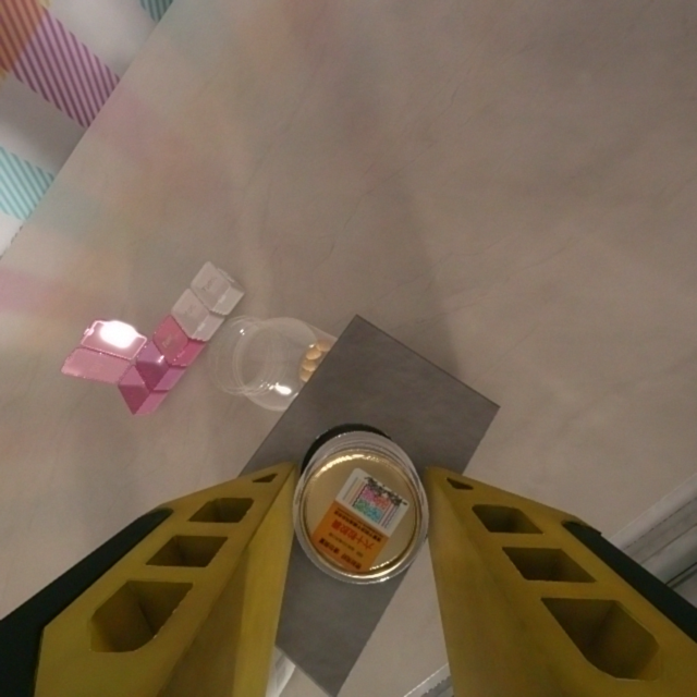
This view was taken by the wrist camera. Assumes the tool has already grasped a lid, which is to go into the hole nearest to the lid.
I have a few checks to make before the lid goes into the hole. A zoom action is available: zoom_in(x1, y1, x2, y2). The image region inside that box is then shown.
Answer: zoom_in(220, 360, 490, 630)
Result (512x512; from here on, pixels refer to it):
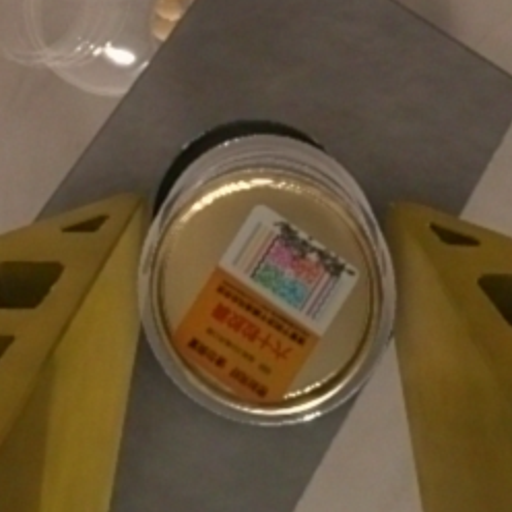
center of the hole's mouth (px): (253,236)
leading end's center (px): (266,247)
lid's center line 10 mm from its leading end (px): (265,275)
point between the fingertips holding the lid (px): (265,220)
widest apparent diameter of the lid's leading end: 229 px
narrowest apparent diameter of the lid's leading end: 218 px
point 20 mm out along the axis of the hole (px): (252,265)
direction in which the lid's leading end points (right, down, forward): [0.07, 0.06, 1.00]
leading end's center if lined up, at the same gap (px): (253,245)
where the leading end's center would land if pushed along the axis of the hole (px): (266,237)
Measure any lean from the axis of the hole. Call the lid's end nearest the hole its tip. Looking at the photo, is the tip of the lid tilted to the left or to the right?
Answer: To the right.
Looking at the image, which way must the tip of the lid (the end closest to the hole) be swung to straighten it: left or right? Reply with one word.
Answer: left
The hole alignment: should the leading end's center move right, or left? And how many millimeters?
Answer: 2.4 mm left
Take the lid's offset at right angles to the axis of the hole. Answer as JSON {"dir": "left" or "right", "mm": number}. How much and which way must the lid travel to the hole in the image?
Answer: {"dir": "left", "mm": 2.4}
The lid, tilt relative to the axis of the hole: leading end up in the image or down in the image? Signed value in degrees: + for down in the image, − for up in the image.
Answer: -10.4
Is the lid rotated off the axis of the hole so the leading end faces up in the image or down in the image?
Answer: up
